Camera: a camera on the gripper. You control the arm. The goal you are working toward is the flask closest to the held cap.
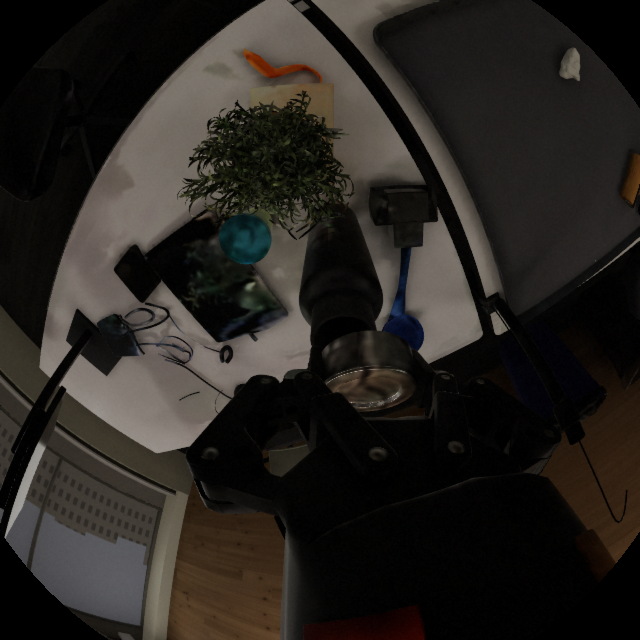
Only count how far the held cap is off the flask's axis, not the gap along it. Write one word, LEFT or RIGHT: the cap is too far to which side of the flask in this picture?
RIGHT

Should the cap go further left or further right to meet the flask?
left

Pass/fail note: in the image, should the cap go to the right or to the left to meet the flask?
To the left

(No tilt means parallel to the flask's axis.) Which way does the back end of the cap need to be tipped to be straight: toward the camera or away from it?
The back end needs to be tipped toward the camera.

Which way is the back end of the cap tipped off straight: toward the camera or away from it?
The back end is tipped away from the camera.

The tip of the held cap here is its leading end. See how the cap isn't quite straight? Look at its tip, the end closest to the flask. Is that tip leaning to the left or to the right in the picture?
Right

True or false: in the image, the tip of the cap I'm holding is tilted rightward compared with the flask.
True

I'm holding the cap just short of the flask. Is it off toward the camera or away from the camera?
It's off toward the camera.

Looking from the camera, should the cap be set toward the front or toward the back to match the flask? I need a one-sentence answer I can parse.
It should be set toward the back.
